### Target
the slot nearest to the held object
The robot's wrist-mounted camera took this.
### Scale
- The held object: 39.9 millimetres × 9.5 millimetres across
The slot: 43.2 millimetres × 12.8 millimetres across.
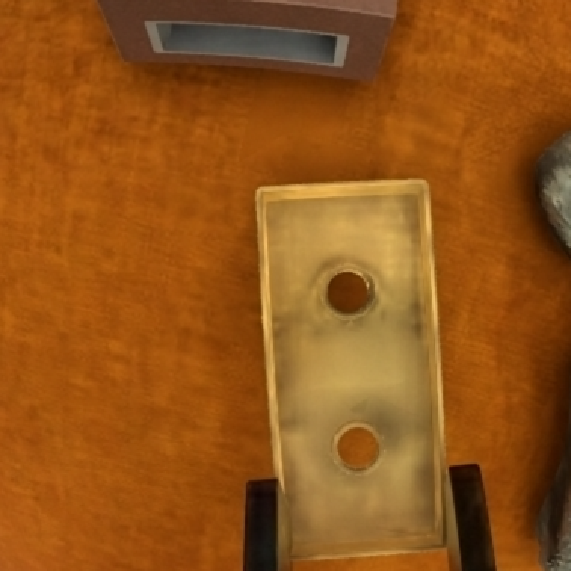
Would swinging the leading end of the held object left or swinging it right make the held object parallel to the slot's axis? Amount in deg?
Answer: right, 10°
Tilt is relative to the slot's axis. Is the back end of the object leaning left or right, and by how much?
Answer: Right, 10°
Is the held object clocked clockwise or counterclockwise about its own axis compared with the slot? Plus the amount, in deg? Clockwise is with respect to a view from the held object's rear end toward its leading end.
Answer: counterclockwise, 4°
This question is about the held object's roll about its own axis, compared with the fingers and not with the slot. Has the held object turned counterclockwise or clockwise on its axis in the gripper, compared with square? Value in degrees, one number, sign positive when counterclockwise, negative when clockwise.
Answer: -3
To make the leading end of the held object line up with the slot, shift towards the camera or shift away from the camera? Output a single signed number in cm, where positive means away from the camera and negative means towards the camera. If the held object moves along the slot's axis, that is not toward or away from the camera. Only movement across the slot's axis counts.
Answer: -0.80
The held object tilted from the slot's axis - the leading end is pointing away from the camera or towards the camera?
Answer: towards
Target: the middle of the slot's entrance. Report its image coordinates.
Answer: [246, 41]
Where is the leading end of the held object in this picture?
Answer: [341, 187]
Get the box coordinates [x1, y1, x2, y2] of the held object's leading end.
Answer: [255, 178, 428, 198]
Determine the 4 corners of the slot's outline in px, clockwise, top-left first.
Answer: [154, 22], [338, 36], [333, 64], [163, 51]
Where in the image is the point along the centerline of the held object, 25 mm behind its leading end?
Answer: [348, 290]
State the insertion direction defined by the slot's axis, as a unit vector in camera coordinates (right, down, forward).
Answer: [0.10, -1.00, 0.01]
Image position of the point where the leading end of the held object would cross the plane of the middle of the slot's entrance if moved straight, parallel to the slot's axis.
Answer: [355, 73]
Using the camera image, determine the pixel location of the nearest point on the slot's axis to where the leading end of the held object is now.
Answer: [222, 159]
